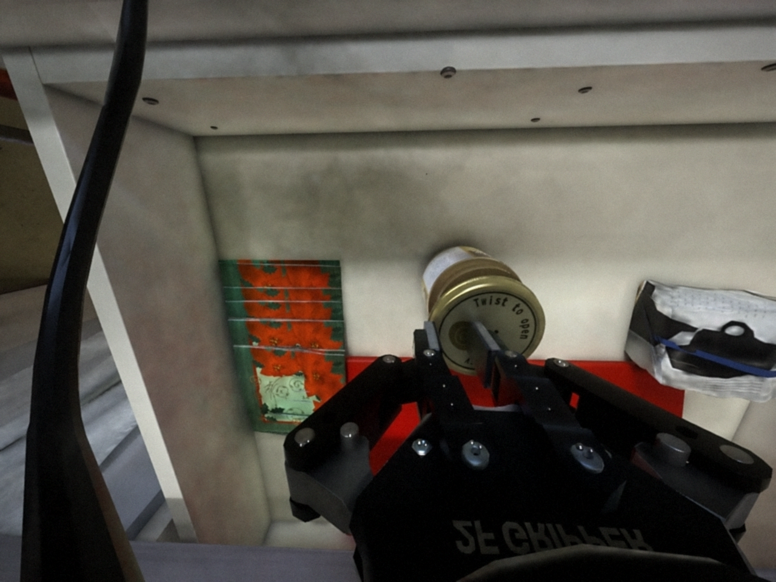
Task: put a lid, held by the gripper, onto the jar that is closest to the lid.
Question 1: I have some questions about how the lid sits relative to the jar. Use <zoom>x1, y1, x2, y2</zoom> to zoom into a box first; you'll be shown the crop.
<zoom>390, 230, 570, 410</zoom>
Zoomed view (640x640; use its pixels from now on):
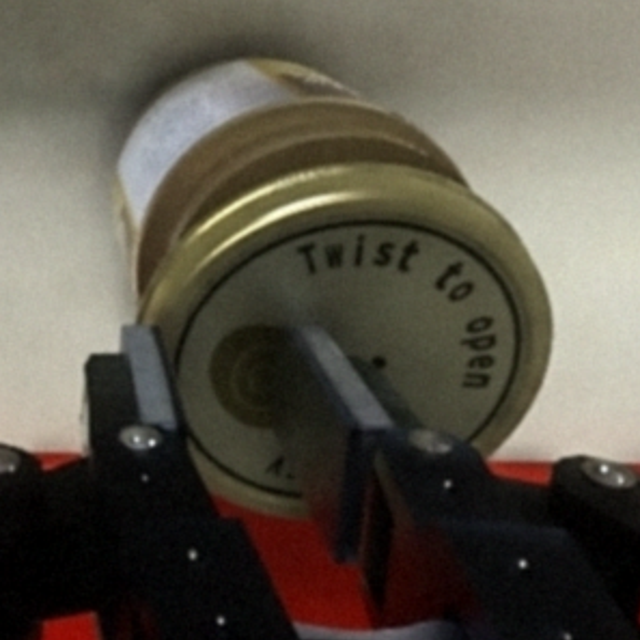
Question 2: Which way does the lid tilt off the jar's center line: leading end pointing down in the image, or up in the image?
up
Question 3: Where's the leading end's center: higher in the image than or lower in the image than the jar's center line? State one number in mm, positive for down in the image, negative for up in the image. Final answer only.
3
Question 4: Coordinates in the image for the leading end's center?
[329, 343]
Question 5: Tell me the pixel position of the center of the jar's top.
[330, 300]
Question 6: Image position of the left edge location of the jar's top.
[160, 298]
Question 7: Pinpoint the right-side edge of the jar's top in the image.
[503, 303]
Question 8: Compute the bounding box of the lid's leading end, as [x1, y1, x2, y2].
[131, 161, 537, 493]
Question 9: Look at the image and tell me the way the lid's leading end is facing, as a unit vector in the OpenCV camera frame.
[0.03, -0.45, 0.89]
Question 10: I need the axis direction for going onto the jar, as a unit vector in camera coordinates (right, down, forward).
[0.04, -0.30, 0.95]
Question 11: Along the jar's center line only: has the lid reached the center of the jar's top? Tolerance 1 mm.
no
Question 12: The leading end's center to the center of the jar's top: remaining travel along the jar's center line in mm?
14 mm
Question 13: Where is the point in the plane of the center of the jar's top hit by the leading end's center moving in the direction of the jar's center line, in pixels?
[309, 314]
